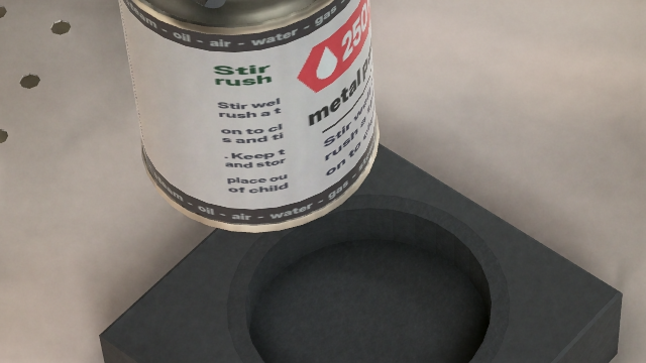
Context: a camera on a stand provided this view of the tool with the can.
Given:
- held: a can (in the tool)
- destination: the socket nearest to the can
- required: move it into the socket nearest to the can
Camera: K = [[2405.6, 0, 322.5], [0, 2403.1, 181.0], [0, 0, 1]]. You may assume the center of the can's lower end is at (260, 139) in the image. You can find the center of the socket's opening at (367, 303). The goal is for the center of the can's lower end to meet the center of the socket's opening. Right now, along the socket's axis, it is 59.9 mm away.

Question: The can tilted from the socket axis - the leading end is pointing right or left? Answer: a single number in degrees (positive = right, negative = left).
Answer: 0
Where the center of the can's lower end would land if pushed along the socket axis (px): (272, 271)
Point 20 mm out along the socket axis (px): (365, 262)
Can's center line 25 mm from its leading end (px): (253, 79)
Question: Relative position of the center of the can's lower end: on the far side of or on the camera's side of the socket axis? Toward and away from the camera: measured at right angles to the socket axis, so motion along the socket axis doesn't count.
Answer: Far side
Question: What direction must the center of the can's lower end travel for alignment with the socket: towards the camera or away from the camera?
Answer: Towards
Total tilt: 0 deg
